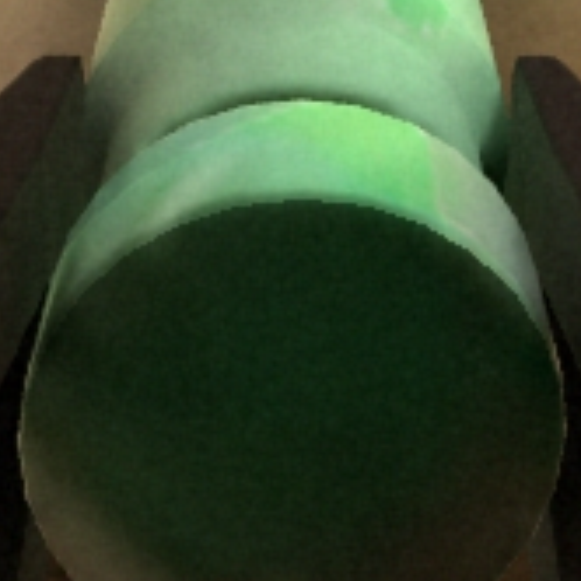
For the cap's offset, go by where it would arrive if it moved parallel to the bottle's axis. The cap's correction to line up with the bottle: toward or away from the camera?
Toward
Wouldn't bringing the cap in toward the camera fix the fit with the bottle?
Yes
